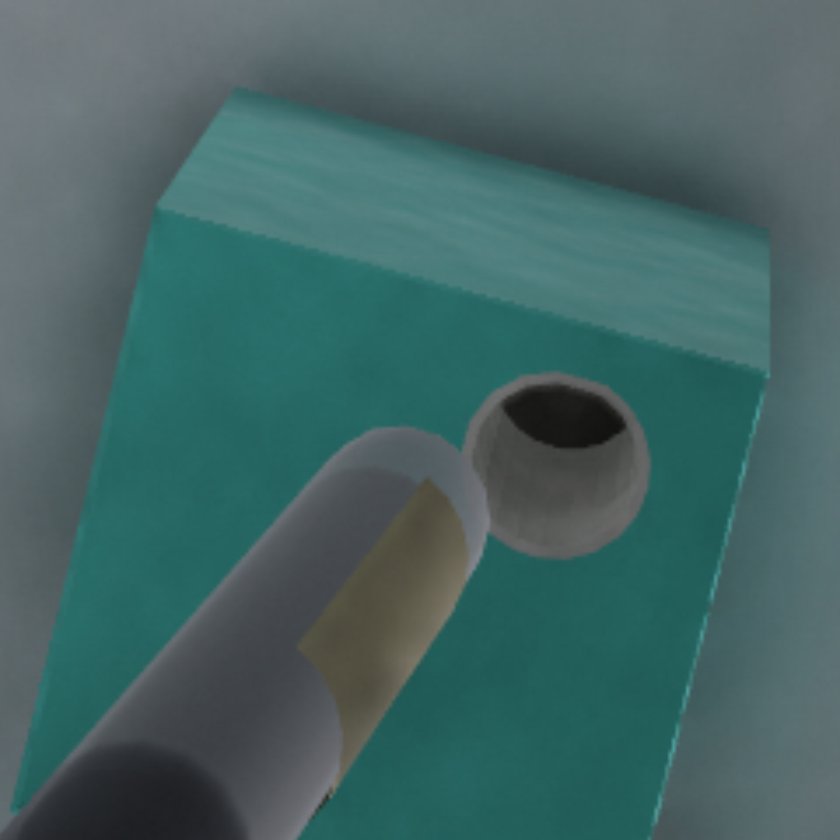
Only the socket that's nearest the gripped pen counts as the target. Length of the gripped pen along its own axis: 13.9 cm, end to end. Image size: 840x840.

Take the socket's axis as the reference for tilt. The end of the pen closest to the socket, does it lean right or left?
It leans right.
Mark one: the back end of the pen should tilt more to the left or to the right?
right
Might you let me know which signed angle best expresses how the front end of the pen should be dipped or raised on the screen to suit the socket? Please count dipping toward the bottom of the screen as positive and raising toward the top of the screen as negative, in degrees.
-2°
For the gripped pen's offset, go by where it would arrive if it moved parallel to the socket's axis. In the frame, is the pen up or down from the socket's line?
It's up from the line in the frame.
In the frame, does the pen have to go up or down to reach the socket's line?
It has to go down in the frame.
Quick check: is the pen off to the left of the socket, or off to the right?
It's off to the left.
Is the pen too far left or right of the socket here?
left
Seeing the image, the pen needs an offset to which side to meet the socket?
The right
